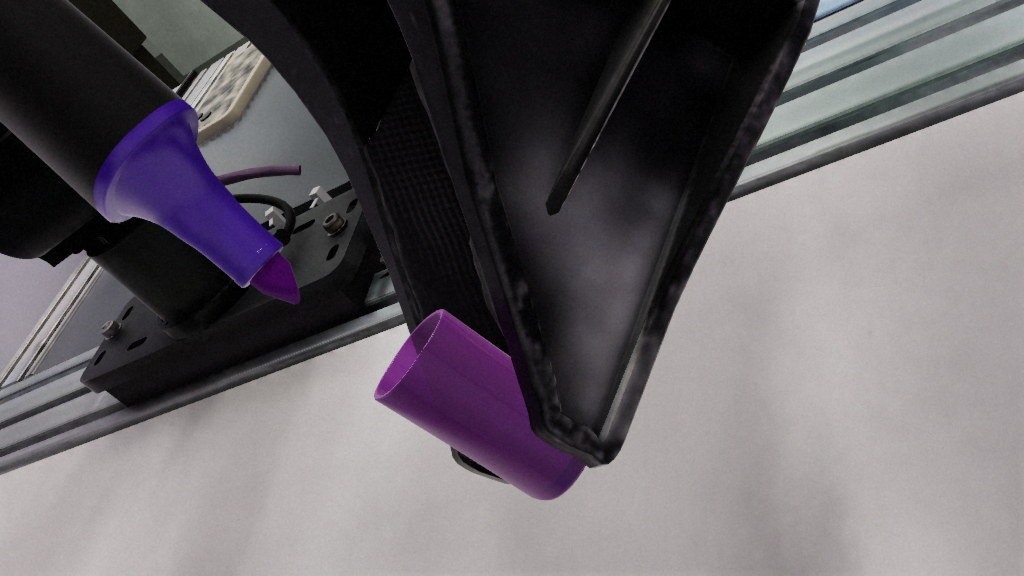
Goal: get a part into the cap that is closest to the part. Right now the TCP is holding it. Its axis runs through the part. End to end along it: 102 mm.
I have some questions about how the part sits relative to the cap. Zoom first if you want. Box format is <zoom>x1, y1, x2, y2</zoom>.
<zoom>30, 70, 530, 570</zoom>
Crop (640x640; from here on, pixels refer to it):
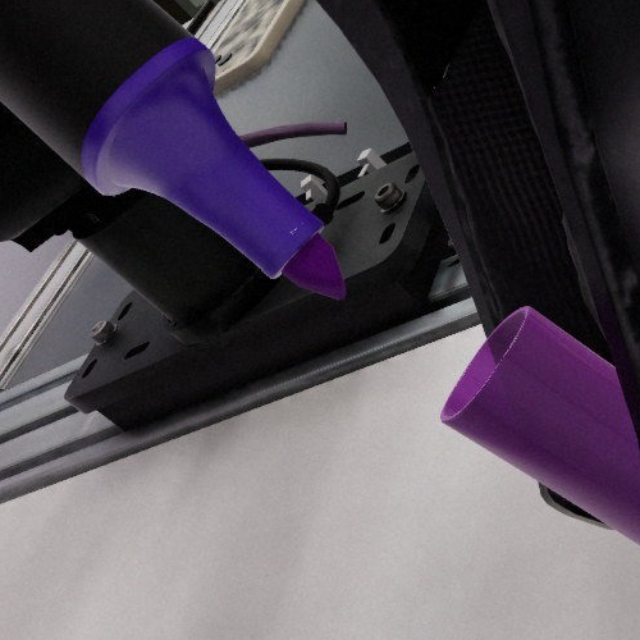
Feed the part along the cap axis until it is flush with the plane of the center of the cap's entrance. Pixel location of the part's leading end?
(485, 385)
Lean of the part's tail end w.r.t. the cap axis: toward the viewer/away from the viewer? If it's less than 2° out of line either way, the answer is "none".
none
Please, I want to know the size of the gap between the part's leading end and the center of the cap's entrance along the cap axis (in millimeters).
17.9
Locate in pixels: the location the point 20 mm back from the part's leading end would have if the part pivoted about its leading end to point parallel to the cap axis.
(183, 187)
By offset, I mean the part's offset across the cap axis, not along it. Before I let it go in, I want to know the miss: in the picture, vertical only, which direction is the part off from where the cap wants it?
Down
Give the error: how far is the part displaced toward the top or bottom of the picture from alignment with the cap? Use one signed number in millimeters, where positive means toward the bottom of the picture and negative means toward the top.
+1.9 mm
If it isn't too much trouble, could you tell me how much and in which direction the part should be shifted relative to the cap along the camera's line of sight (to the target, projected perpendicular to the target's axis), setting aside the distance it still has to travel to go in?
13.8 mm away from the camera
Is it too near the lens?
Yes
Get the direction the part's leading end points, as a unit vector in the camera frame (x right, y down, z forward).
[0.73, 0.67, 0.13]
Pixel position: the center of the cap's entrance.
(482, 364)
